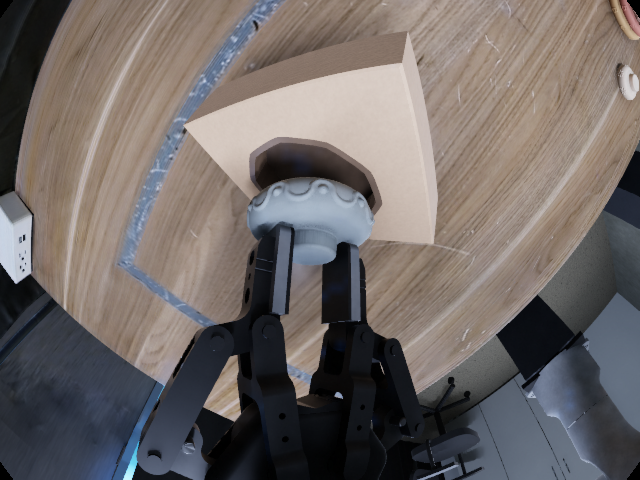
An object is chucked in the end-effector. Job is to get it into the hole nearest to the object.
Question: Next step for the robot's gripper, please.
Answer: Swing the object's rear end 16° to the left, pivoting on its leading end. Shift the object 2.9 mm to the left. Then guide it straight in.

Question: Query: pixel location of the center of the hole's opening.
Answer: [311, 190]

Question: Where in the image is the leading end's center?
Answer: [310, 208]

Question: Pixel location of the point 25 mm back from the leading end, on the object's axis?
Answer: [308, 254]

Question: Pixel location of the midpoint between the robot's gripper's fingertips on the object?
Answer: [310, 254]

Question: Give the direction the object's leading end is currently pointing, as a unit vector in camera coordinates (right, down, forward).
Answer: [0.02, -0.91, 0.40]

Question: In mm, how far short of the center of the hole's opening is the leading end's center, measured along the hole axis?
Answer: 10.4 mm

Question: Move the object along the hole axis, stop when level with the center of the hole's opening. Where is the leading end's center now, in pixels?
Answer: [316, 192]
